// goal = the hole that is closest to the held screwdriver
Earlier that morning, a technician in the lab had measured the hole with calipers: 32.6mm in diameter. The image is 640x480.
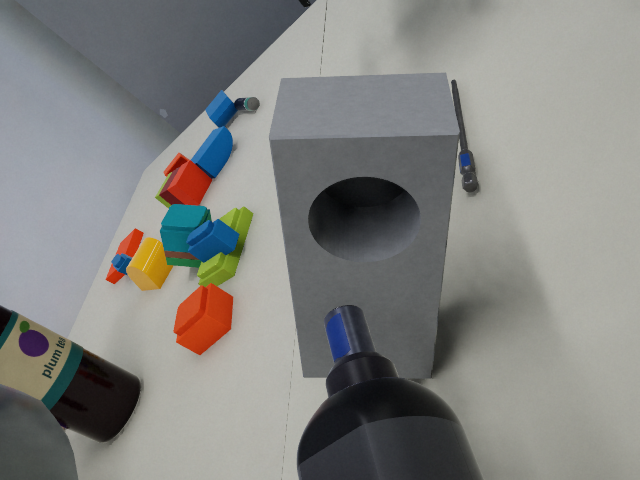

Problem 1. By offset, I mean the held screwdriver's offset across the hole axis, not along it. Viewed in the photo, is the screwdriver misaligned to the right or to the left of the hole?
Left
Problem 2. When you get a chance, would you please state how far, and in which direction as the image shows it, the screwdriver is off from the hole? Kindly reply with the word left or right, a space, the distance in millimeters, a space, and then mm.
left 5 mm
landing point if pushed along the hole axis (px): [346, 224]
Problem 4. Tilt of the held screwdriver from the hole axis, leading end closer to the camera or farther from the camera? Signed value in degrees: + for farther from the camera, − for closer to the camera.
-4
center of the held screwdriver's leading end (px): [343, 317]
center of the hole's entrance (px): [364, 222]
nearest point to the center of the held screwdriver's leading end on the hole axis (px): [364, 314]
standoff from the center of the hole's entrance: 35 mm
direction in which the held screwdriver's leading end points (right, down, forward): [-0.20, -0.71, 0.67]
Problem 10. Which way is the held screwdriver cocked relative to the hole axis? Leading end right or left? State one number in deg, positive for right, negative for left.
-14
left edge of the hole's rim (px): [307, 221]
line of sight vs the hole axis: 41°
